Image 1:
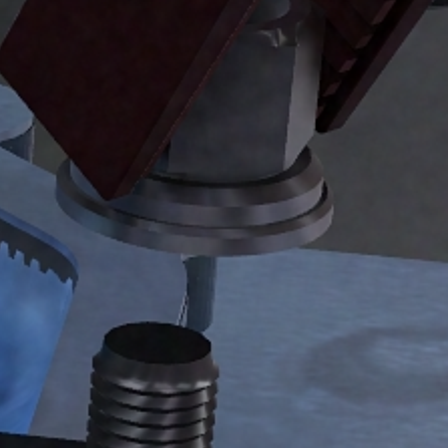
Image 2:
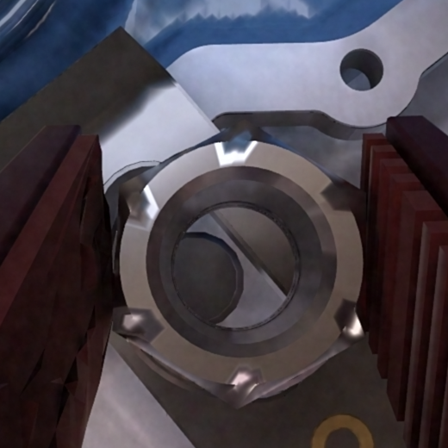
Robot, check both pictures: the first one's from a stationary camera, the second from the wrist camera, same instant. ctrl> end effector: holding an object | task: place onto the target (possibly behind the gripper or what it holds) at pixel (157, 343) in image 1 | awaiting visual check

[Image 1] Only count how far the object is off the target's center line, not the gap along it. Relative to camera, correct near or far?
Near

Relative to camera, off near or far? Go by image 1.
Far

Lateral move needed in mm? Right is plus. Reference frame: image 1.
-2.8 mm

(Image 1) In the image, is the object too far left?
No

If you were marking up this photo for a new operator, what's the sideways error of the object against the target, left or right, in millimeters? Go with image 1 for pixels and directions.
Right, 2.8 mm
